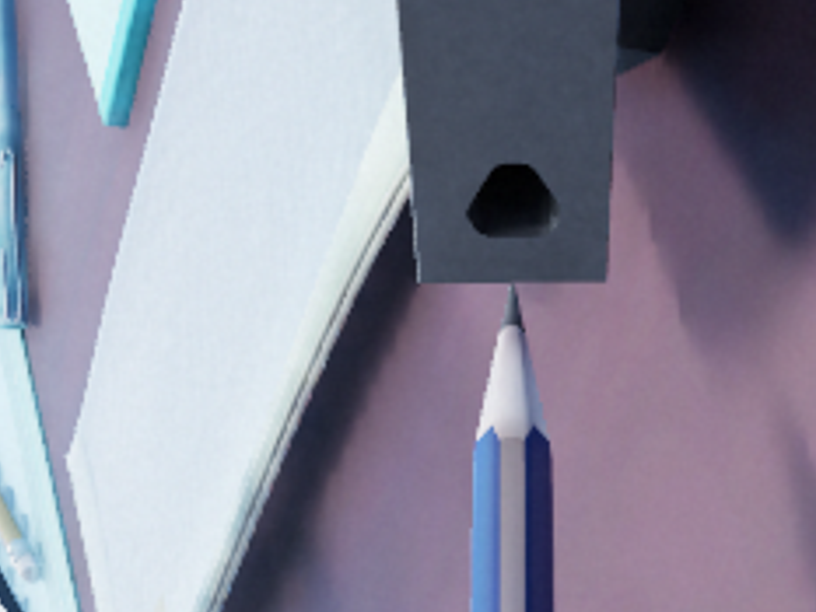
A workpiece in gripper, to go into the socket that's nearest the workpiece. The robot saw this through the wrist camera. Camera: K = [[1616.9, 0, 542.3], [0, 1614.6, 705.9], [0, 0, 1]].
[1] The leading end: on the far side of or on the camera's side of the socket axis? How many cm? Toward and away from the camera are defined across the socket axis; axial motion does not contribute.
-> far side, 0.47 cm

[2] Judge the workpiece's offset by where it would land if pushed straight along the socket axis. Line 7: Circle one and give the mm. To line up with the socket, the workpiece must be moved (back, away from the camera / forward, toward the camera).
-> Forward, toward the camera, 4.7 mm

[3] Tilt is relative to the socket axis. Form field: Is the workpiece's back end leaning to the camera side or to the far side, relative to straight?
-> The back end leans 8° to the far side.

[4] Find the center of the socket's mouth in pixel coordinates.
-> (514, 205)

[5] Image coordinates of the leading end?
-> (512, 285)

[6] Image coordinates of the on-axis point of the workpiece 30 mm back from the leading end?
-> (512, 549)

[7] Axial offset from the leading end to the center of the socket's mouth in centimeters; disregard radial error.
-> 0.61 cm

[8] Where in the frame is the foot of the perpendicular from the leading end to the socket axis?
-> (514, 247)

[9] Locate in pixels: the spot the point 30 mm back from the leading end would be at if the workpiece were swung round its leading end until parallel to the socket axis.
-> (511, 522)

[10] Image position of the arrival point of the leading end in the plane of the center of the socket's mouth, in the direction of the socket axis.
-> (512, 244)
